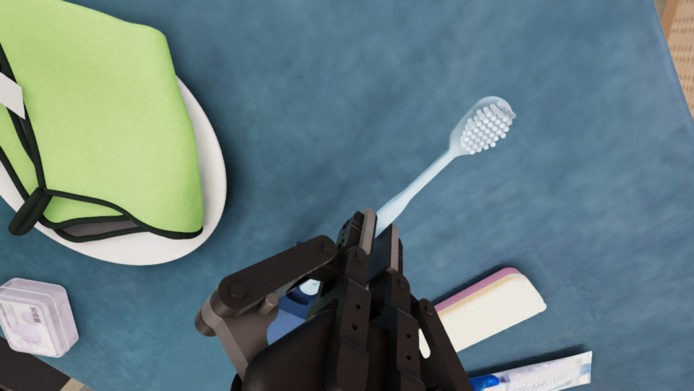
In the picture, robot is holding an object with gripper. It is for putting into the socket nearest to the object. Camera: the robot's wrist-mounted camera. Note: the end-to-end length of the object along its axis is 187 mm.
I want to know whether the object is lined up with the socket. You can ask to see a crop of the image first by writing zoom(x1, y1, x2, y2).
zoom(260, 240, 360, 340)
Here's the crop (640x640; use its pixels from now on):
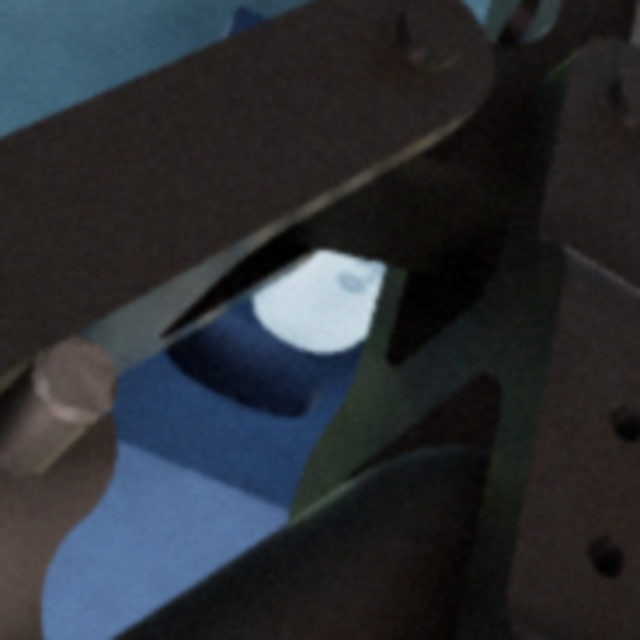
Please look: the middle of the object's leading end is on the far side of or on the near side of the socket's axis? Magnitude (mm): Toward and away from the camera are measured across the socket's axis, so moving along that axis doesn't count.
Far side, 6 mm
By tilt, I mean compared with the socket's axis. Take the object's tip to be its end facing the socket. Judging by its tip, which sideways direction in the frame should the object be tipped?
Right
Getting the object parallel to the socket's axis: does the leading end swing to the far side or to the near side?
Near side
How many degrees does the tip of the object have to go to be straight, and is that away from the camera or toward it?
10°, toward the camera
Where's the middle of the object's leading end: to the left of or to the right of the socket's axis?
Right
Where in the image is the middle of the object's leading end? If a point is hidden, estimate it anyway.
(279, 329)
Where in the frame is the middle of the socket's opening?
(243, 361)
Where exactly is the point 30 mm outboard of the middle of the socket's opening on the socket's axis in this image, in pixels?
(339, 181)
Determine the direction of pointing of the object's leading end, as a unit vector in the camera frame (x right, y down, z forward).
[-0.58, 0.61, 0.54]
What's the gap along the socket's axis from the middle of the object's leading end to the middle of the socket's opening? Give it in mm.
2 mm
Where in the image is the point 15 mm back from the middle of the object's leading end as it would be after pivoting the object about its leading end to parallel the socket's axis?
(326, 242)
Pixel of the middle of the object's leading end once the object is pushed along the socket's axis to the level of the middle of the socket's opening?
(274, 338)
